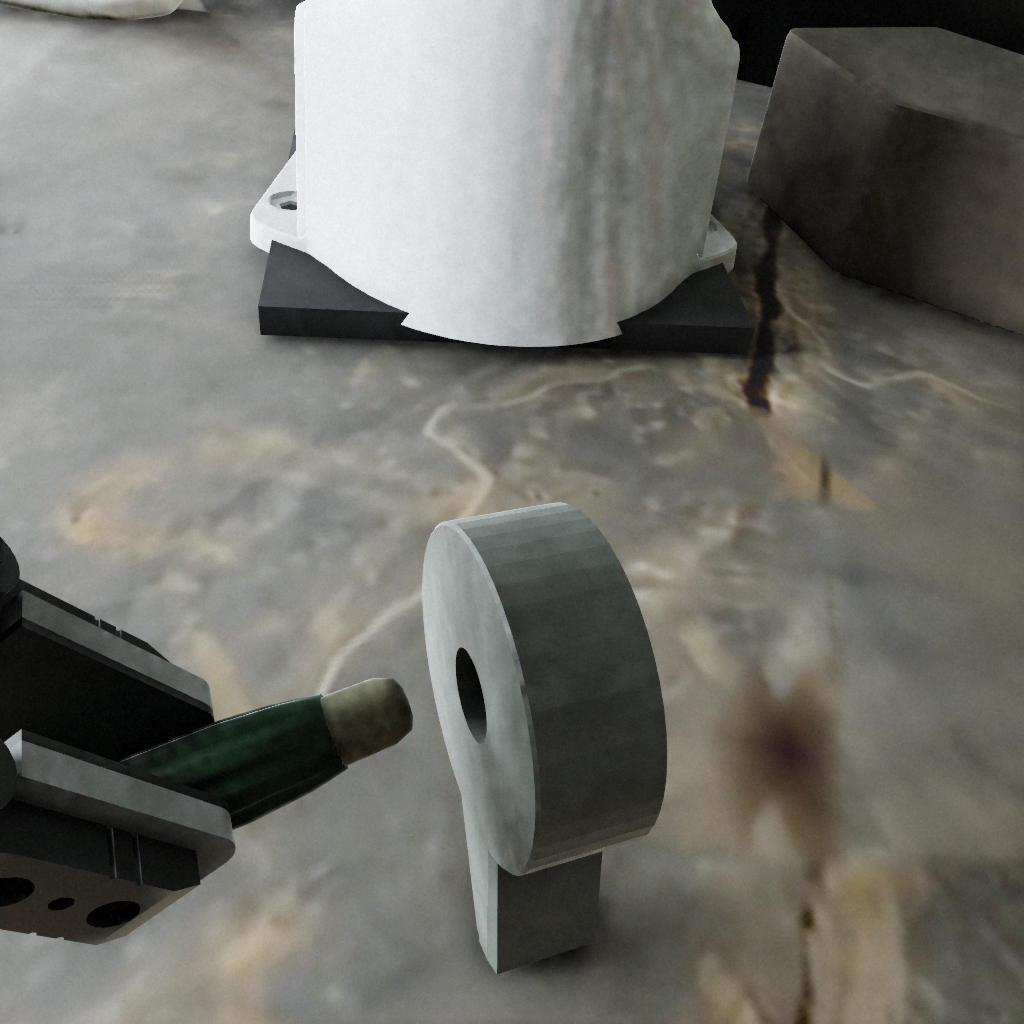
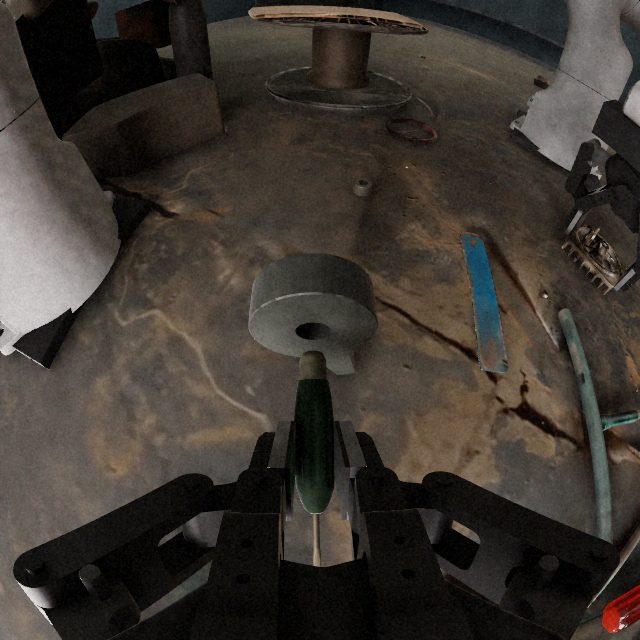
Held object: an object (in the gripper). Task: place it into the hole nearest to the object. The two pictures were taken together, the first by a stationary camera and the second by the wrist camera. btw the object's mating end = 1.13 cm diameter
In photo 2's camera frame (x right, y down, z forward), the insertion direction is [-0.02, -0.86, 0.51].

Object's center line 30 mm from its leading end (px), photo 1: [225, 774]
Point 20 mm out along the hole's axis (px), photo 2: [313, 373]

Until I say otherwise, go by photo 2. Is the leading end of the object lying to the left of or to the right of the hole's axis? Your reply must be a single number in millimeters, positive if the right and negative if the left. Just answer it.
0
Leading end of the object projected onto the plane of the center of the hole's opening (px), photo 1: [470, 687]
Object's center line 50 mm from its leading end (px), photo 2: [314, 470]
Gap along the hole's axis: 10 mm
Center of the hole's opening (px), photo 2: [313, 331]
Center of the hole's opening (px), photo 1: [470, 695]
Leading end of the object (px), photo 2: [312, 351]
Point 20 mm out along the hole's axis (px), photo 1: [349, 723]
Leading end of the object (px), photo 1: [408, 701]
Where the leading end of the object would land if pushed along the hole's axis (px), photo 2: [312, 329]

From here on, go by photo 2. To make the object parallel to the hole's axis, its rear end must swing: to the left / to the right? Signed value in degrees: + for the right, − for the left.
0

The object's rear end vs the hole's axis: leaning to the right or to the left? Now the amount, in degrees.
0 degrees

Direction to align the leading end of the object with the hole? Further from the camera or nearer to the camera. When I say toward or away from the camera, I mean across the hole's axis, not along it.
Further

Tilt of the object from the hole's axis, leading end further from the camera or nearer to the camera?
Nearer

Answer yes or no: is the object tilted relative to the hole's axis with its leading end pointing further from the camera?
No

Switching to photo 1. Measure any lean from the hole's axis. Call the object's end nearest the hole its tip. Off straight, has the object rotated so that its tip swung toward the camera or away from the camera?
Toward the camera

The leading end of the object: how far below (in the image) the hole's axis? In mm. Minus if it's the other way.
-1

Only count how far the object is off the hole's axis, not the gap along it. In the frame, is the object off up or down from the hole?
up
